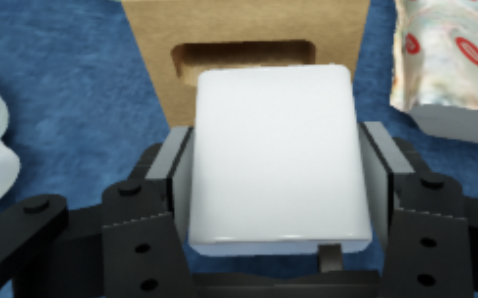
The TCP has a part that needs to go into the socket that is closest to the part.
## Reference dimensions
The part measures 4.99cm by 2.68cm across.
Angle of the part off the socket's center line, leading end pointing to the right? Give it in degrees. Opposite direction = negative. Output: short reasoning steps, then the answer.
Leading end at (274, 83)
50 mm back along its center line: (280, 245)
If it were straight, that would be at (280, 241)
The difference has a component of 0.5 px to the right
At about 3.59 px/mm, that's 0.5 / 3.59 = 0.1 mm
Its rear end leans asin(0.1 / 50) = 0° that way
Final answer: 0

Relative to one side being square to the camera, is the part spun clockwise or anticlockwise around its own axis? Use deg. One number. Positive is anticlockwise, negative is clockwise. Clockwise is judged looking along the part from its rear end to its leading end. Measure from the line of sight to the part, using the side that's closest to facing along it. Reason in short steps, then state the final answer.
Across its leading end, its midline runs from (201, 86) to (347, 80)
Square to the camera, that would run from (201, 85) to (347, 80)
So it's rolled about 1° anticlockwise
Final answer: 1

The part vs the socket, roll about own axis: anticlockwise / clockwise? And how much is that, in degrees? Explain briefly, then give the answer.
Across its leading end, its midline runs from (201, 86) to (347, 80)
Matched to the socket, that would run from (201, 85) to (347, 81)
So it's rolled about 2° anticlockwise
Final answer: Anticlockwise, 2°

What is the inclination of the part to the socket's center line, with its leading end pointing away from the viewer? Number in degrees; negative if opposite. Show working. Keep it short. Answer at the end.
Leading end at (274, 83)
50 mm back along its center line: (280, 245)
If it were straight, that would be at (280, 241)
The difference has a component of 5.8 px away from the viewer
At about 0.99 px/mm, that's 5.8 / 0.99 = 5.9 mm
Its rear end leans asin(5.9 / 50) = 7° that way, so its leading end points toward the viewer
Final answer: -7

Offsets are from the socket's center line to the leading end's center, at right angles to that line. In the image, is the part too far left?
No

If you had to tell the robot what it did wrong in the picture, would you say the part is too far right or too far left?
I'd say it's too far right.

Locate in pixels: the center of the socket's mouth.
(244, 64)

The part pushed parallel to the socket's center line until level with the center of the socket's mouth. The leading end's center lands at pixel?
(273, 60)
